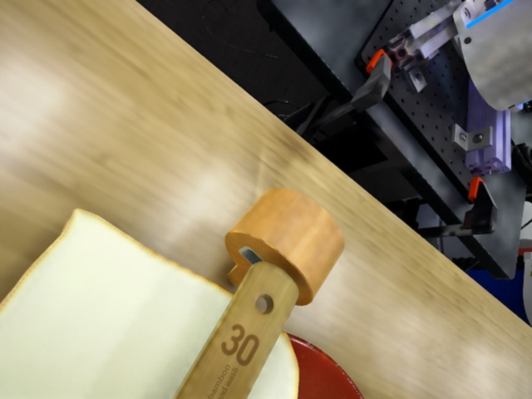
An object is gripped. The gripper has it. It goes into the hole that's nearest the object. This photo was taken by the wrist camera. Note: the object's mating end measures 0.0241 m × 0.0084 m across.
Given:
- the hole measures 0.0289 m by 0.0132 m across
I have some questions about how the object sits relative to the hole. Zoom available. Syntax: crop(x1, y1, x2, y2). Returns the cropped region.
crop(120, 149, 370, 399)
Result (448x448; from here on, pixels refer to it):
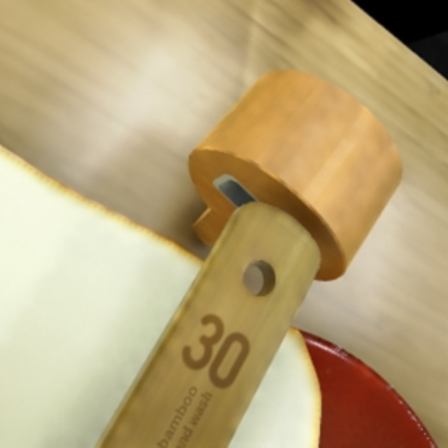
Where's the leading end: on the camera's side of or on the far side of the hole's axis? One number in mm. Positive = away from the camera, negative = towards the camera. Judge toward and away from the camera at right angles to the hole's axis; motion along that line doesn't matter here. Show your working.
Leading end at (287, 217), hole at (261, 217)
Gap along the axis ≈ 2.5 mm
Pushed straight in, it lands at (293, 210)
Its miss has a component of 25.5 px towards the camera
Scale that way ≈ 1.44 px/mm
Offset = 25.5 / 1.44 = 17.7 mm
Answer: -17.7
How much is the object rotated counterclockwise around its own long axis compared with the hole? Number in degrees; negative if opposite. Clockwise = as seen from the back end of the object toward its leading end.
4
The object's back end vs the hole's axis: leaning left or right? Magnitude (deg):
Right, 6°
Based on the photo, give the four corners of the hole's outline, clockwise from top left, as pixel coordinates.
(216, 186), (232, 177), (309, 250), (288, 254)
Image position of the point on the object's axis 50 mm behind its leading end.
(171, 419)
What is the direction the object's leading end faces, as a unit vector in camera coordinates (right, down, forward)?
[0.50, -0.72, 0.48]
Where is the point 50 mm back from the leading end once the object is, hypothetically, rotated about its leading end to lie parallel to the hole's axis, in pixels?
(151, 403)
